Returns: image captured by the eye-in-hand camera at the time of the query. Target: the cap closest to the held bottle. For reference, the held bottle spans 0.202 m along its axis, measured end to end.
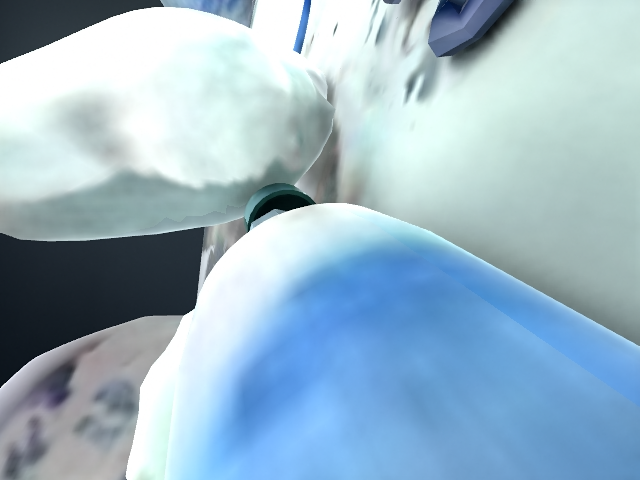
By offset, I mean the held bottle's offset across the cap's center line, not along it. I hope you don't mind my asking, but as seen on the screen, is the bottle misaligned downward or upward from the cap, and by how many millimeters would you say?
Downward, 4.2 mm
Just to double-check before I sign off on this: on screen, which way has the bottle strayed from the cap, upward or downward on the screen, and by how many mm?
Downward, 4.2 mm
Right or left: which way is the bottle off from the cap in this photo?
It's off to the left.
